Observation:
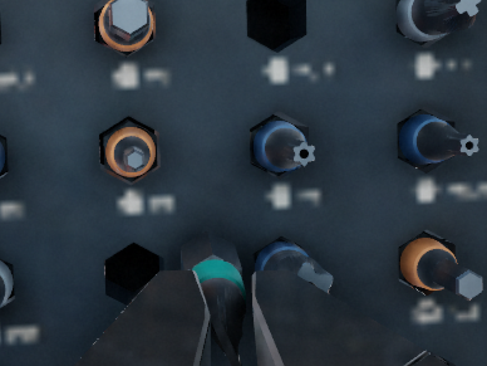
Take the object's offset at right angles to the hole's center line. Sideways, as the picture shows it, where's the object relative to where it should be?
Too far right
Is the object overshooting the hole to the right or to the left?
right
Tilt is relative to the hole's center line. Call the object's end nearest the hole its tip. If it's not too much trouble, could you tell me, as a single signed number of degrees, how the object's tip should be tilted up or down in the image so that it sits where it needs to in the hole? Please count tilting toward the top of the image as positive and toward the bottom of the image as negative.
-10°
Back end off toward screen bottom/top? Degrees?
Toward screen bottom, 10°
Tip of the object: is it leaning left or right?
Right.
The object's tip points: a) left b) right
b
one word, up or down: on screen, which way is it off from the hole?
up
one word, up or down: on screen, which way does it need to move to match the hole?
down
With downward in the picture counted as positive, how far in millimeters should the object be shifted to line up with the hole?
+2.3 mm
